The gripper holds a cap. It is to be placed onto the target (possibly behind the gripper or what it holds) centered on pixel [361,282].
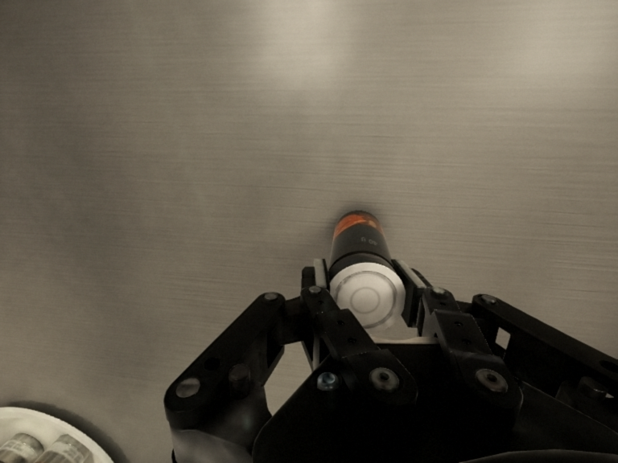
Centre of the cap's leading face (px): (360, 288)
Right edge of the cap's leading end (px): (398, 284)
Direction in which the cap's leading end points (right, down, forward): [-0.01, -0.28, 0.96]
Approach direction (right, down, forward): [0.14, -0.34, 0.93]
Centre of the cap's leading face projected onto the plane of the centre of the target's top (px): (360, 279)
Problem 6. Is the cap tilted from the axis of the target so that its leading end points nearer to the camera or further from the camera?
Further
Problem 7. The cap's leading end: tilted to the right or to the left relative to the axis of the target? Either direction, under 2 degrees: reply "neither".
Left
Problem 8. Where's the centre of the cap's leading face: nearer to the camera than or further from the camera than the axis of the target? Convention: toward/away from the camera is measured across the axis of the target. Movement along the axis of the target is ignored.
Nearer
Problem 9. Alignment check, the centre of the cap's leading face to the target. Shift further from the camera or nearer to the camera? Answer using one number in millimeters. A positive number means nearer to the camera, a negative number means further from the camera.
-2
